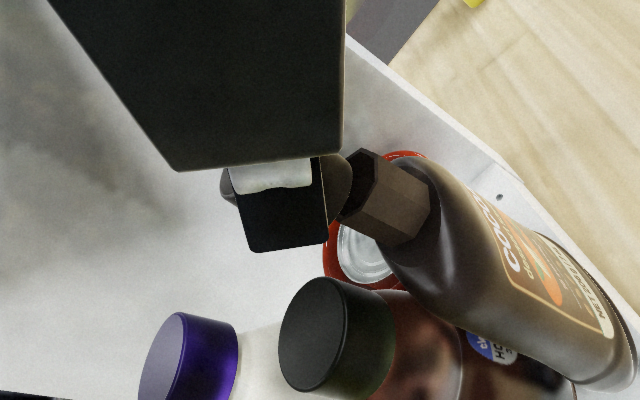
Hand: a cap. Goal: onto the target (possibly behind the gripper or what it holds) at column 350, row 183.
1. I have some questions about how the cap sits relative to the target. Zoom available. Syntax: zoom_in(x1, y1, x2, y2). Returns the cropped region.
zoom_in(260, 100, 450, 290)
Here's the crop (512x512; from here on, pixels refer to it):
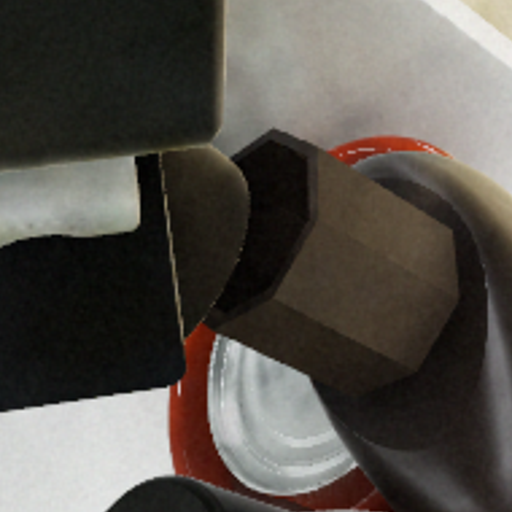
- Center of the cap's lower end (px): [153, 268]
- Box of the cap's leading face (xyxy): [66, 158, 251, 386]
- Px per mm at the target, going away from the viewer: 4.8
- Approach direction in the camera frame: [0.78, 0.38, 0.51]
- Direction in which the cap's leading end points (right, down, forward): [0.72, 0.49, 0.50]
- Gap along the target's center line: 6.1 mm
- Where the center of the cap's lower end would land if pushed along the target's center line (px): [193, 288]

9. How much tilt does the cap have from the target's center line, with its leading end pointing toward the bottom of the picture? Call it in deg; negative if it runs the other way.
7

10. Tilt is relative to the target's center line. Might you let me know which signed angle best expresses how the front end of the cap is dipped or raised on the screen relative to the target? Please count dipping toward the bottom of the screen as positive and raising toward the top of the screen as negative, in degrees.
+7°

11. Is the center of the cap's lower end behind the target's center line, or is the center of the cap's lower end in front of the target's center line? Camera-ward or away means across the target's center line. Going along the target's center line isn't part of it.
Behind

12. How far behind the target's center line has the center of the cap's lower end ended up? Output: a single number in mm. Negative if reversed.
3.3
